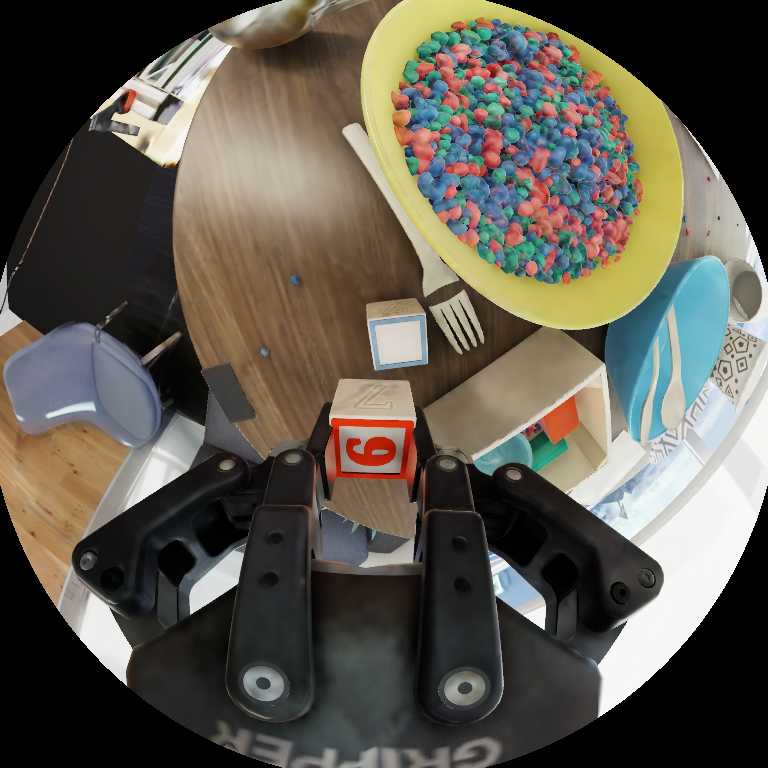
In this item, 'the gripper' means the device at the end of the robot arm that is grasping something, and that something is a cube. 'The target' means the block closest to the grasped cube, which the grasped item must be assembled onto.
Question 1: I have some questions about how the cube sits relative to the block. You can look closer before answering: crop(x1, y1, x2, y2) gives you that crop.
crop(240, 210, 480, 450)
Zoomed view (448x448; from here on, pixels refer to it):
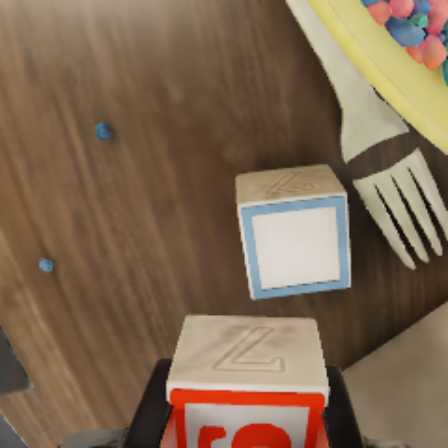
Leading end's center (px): [248, 370]
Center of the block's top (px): [297, 249]
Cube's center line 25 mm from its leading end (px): [246, 435]
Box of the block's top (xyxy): [239, 195, 350, 300]
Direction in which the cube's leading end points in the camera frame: [-0.02, -0.46, 0.89]
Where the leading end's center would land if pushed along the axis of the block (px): [244, 307]
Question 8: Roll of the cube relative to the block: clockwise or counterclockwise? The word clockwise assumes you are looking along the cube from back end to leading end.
Clockwise
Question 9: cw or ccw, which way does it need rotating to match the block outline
ccw
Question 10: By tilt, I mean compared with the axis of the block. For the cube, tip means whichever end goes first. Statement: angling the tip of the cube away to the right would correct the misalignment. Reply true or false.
false
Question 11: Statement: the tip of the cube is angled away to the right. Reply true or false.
true
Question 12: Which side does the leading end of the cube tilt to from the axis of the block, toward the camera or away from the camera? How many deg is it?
Away, 6°
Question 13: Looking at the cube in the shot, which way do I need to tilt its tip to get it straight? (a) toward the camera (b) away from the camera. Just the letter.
a
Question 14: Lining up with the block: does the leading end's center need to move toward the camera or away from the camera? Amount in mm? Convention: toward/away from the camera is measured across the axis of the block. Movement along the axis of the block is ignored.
Toward, 15.7 mm
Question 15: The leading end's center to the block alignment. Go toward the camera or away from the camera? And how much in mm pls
Toward, 15.7 mm
